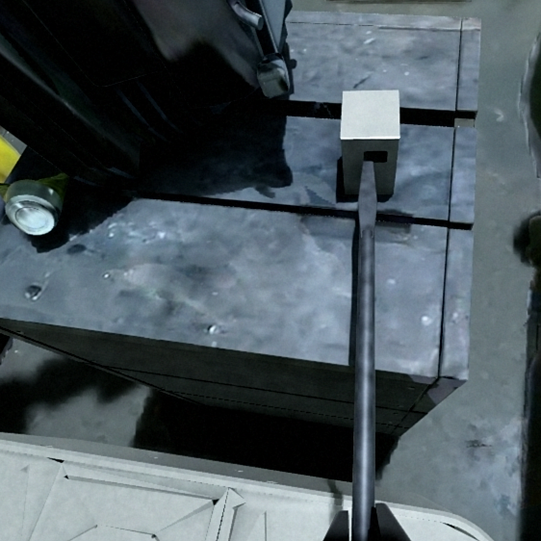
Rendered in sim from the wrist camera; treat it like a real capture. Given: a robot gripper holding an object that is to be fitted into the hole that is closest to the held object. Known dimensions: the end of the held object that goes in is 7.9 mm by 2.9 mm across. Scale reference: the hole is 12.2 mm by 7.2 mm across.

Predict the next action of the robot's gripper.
Swing the object's rear end 7° away from the viewer, pivoting on its leading end. Shift the object 4 mm to the right. Then slide it straight in.
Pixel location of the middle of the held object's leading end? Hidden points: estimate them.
[367, 161]
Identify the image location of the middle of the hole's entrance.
[375, 156]
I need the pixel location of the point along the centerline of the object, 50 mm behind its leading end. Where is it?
[367, 238]
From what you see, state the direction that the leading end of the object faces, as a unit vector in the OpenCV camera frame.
[0.04, -0.88, 0.46]
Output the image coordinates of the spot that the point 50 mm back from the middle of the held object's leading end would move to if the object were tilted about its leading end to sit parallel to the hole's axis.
[366, 246]
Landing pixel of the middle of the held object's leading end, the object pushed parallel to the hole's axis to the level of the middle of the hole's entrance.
[368, 156]
